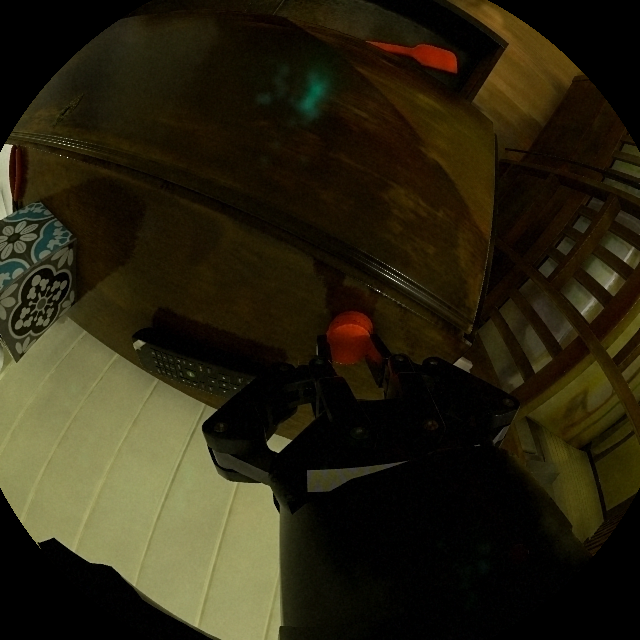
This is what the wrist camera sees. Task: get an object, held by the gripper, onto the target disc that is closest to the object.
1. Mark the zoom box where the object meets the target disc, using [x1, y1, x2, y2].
[310, 290, 410, 390]
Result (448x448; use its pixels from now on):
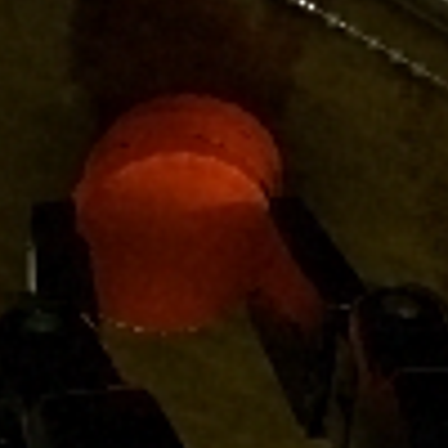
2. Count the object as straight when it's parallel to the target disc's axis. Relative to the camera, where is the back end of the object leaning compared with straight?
Toward the camera
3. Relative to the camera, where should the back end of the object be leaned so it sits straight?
Away from the camera
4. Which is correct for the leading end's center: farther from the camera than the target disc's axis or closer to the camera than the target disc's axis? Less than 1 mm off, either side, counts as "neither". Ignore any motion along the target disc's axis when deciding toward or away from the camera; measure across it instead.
closer
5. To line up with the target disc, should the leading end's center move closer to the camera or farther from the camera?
farther
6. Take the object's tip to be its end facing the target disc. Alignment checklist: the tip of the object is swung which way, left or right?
left
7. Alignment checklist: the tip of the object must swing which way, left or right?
right
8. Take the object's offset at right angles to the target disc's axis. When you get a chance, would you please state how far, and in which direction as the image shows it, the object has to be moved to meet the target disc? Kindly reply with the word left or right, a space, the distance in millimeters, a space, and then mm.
right 1.5 mm
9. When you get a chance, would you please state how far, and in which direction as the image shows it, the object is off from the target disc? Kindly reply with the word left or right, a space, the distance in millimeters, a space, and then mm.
left 1.5 mm
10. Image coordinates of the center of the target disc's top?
(176, 213)
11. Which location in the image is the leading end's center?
(165, 225)
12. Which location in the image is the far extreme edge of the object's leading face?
(163, 309)
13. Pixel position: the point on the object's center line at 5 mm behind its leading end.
(170, 242)
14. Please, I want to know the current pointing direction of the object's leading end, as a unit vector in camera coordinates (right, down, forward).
[-0.05, -0.43, 0.90]
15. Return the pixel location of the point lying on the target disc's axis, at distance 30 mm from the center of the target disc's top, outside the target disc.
(166, 349)
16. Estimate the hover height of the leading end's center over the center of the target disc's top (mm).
7.4
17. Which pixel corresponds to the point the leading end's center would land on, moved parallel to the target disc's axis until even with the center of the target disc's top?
(168, 194)
